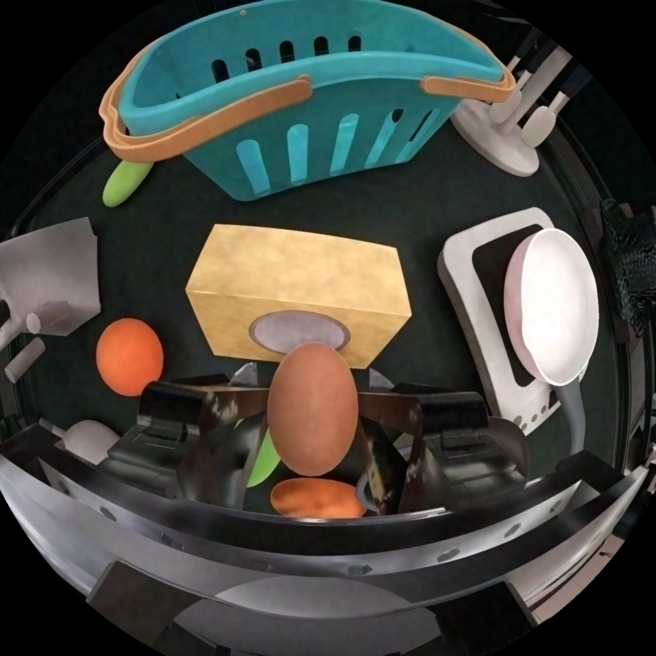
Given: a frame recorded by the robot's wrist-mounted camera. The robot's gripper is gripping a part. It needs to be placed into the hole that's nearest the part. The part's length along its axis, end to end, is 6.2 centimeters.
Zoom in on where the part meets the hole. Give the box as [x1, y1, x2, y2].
[160, 260, 450, 550]
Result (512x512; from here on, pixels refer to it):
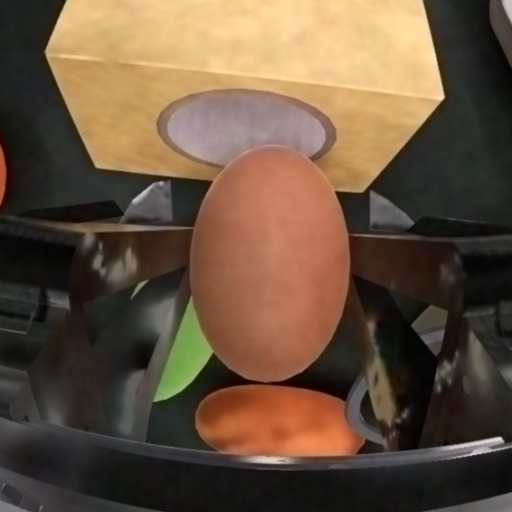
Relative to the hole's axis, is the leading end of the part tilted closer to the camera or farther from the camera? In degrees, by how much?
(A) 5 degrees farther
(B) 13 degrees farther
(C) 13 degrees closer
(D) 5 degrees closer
D
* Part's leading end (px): (274, 148)
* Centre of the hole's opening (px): (246, 137)
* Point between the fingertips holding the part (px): (274, 261)
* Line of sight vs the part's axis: 68 degrees
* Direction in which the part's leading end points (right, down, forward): [0.02, -0.90, 0.44]
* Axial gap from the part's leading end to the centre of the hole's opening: 2.8 mm
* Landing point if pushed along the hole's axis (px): (275, 139)
